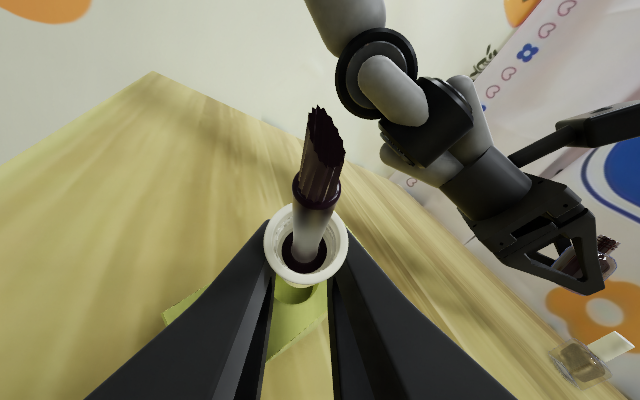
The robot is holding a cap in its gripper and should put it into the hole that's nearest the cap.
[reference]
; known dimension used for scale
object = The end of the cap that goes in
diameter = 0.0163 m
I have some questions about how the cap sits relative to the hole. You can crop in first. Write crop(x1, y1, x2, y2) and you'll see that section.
crop(220, 180, 390, 350)
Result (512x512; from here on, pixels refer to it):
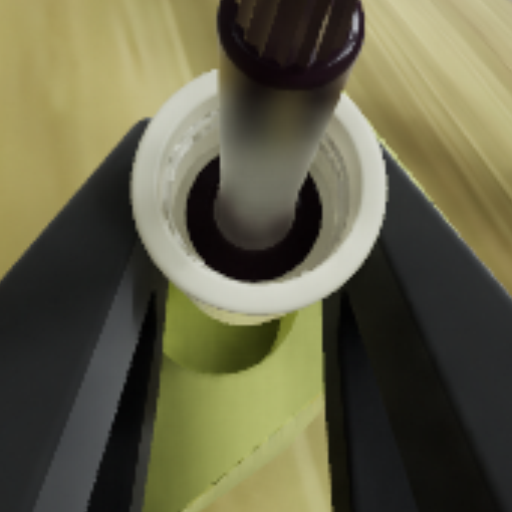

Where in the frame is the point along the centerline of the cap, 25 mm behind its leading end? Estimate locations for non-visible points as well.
(252, 219)

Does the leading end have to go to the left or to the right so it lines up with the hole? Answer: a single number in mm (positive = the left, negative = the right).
2.2

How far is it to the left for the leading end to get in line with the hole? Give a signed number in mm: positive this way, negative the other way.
2.2

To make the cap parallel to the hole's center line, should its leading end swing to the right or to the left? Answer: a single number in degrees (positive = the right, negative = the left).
-3

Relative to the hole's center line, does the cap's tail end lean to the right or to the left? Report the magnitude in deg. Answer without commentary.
3 degrees left

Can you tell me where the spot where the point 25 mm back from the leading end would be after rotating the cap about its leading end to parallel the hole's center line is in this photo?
(268, 191)

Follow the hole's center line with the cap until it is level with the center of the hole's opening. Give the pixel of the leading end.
(239, 269)

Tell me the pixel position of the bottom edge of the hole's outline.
(217, 375)

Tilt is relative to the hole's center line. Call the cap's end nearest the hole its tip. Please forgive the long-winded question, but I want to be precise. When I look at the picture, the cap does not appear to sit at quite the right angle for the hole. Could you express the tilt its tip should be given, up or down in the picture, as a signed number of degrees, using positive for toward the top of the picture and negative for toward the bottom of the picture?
-6°

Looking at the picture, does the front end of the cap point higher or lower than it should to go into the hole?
higher

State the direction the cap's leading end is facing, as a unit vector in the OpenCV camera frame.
[-0.10, 0.38, 0.92]

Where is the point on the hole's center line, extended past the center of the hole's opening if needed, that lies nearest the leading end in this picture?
(225, 275)

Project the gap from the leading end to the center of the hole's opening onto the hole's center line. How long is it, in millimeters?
Hard to tell when looking along the axis: roughly 3 to 14 mm. A look from the side would settle it.

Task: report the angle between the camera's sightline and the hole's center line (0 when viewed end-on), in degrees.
11

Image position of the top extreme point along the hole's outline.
(225, 209)

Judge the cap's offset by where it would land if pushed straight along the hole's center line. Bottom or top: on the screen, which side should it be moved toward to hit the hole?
bottom

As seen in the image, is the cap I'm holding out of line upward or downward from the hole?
upward

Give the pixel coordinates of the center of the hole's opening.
(221, 287)
